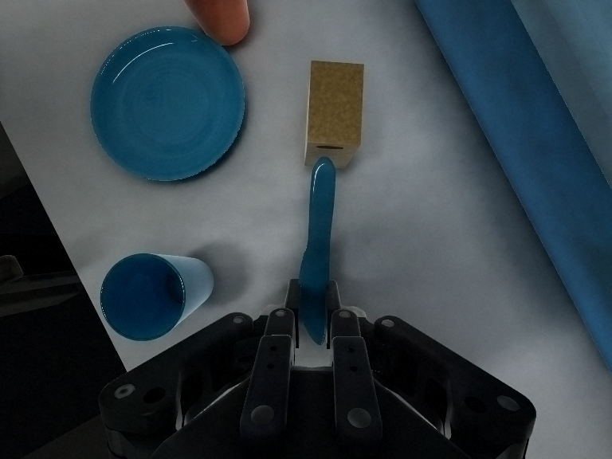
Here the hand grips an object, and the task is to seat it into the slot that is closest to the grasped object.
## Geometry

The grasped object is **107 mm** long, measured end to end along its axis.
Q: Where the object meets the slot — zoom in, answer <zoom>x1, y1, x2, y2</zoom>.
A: <zoom>260, 110, 400, 250</zoom>
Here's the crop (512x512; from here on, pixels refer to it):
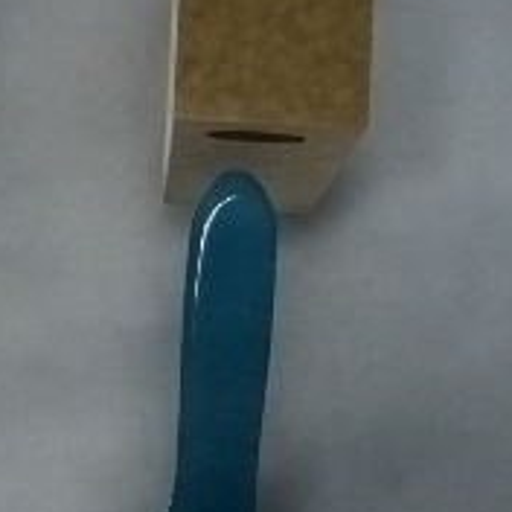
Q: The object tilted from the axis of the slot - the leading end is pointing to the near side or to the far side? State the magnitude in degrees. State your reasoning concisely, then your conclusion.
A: If it were straight, the object would be seen about 74° from end-on
It's seen about 85° from end-on
Its rear end leans 85 - 74 = 11° to the far side, so its leading end points to the near side
Final answer: 11 degrees to the near side
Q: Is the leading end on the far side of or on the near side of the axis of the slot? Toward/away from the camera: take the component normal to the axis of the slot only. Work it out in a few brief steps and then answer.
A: Leading end at (237, 171), slot at (256, 137)
Gap along the axis ≈ 3.6 mm
Pushed straight in, it lands at (238, 147)
Its miss has a component of 10.6 px to the far side
Scale that way ≈ 2.21 px/mm
Offset = 10.6 / 2.21 = 4.8 mm
Final answer: Far side
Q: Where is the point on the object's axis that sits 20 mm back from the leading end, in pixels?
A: (229, 310)
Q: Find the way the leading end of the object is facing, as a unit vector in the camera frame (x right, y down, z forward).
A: [0.05, -0.99, -0.16]
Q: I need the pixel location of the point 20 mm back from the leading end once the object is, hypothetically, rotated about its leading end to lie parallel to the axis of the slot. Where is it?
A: (231, 308)
